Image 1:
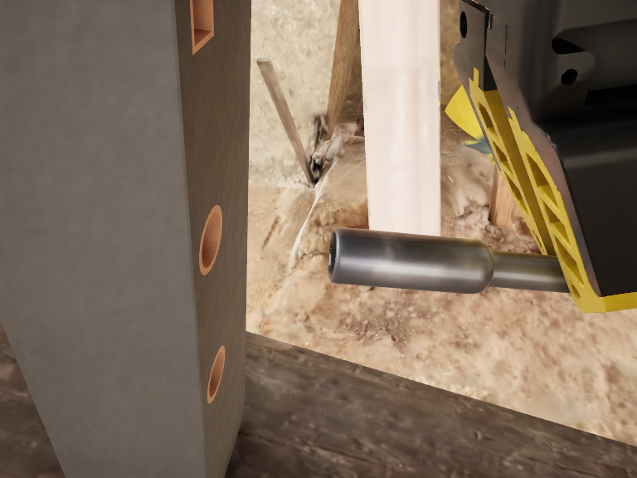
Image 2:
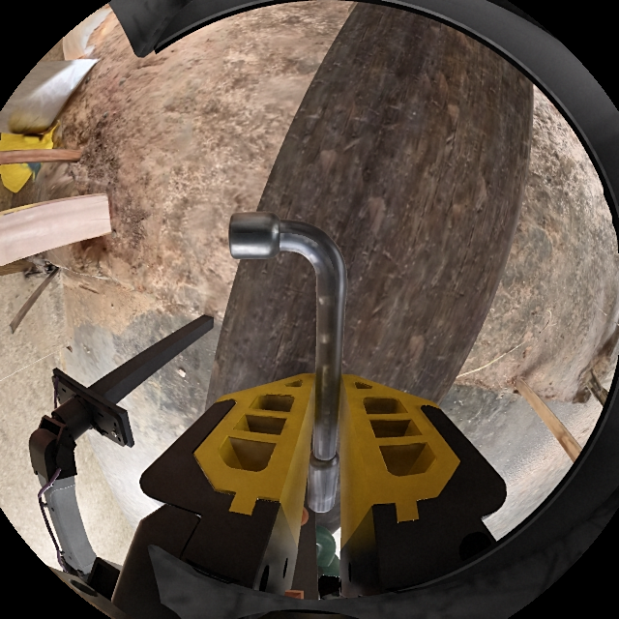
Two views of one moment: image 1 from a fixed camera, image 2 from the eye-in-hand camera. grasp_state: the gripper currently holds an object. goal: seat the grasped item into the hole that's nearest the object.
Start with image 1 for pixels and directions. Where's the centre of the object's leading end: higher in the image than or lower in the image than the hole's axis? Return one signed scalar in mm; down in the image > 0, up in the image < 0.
-1.8
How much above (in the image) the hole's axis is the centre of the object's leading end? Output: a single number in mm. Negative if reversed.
+1.8
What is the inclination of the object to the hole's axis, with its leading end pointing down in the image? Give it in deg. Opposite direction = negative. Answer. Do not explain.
+6
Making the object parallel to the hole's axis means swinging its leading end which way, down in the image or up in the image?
Up
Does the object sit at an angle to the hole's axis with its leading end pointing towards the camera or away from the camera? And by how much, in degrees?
Towards, 11 deg
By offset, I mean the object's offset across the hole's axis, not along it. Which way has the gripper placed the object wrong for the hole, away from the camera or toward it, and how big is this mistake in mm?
Toward the camera, 13.5 mm.
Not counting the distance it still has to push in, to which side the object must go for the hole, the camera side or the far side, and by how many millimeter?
To the far side, 13.5 mm.
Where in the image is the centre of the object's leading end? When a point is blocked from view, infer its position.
(331, 254)
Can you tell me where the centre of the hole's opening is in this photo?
(211, 240)
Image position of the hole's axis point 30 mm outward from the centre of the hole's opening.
(318, 259)
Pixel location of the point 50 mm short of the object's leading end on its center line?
(522, 268)
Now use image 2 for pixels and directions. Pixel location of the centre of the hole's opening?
(293, 514)
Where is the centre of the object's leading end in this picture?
(320, 503)
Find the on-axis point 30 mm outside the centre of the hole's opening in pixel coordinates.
(302, 490)
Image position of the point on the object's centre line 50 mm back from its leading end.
(323, 435)
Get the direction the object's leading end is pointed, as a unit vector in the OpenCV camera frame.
[0.01, 0.98, 0.20]
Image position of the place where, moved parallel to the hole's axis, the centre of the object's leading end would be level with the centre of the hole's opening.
(307, 528)
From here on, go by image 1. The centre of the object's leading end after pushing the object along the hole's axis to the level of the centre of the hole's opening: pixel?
(198, 230)
